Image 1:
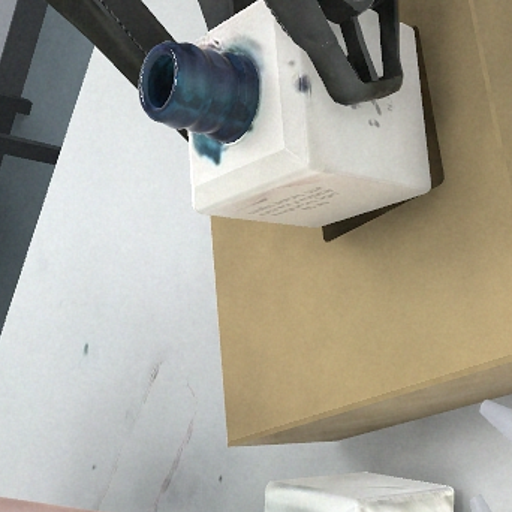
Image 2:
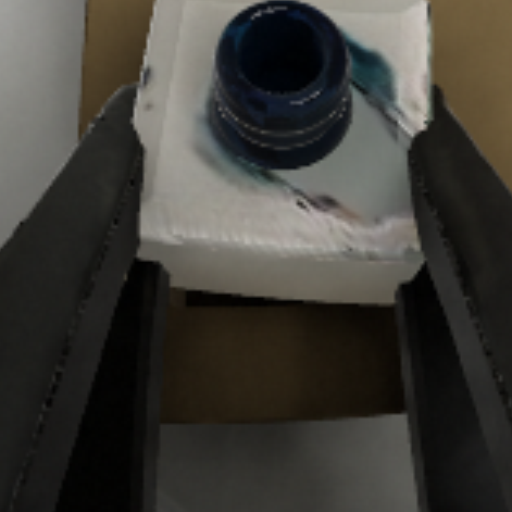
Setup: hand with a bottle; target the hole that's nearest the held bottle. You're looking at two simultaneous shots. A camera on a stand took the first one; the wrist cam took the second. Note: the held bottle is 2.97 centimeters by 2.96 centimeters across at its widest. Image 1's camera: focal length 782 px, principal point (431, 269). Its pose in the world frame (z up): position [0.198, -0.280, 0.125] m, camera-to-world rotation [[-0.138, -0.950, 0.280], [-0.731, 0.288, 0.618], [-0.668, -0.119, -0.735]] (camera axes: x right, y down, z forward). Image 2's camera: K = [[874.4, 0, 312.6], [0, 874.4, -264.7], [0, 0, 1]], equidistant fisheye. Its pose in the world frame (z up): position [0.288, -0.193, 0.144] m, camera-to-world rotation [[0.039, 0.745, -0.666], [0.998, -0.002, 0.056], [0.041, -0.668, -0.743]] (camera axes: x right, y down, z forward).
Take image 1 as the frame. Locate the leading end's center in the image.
(364, 132)
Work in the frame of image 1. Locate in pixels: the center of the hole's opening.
(369, 137)
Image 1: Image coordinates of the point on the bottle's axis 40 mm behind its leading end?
(165, 82)
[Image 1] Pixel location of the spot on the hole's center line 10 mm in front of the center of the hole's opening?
(327, 123)
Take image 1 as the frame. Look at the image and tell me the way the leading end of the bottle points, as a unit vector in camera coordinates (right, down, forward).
[0.64, 0.05, 0.77]
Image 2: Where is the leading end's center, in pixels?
(284, 188)
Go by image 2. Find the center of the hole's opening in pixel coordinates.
(288, 188)
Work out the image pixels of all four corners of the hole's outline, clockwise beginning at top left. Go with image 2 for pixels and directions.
(166, 81), (396, 73), (421, 295), (167, 307)
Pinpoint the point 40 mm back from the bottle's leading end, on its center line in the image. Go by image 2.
(281, 56)
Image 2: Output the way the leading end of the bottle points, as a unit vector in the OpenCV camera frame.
[-0.02, 0.73, 0.69]
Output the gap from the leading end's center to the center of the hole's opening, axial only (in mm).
1.6 mm
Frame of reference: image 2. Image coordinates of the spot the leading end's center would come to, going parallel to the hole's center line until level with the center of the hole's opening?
(284, 190)
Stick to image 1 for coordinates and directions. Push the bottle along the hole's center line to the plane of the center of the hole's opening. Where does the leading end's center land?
(370, 135)
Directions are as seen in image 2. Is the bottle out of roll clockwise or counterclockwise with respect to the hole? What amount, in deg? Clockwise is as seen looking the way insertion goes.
Clockwise, 7.7 degrees
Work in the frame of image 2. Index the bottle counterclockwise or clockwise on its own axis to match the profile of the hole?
Counterclockwise
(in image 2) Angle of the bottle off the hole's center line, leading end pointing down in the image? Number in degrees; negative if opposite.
4.6
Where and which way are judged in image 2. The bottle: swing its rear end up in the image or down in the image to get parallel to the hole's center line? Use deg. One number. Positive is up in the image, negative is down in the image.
-4.6
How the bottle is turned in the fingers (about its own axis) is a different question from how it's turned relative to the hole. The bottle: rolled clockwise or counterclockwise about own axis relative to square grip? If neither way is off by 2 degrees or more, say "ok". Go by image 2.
Clockwise
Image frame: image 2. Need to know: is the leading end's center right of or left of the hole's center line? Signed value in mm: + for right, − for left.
-0.4
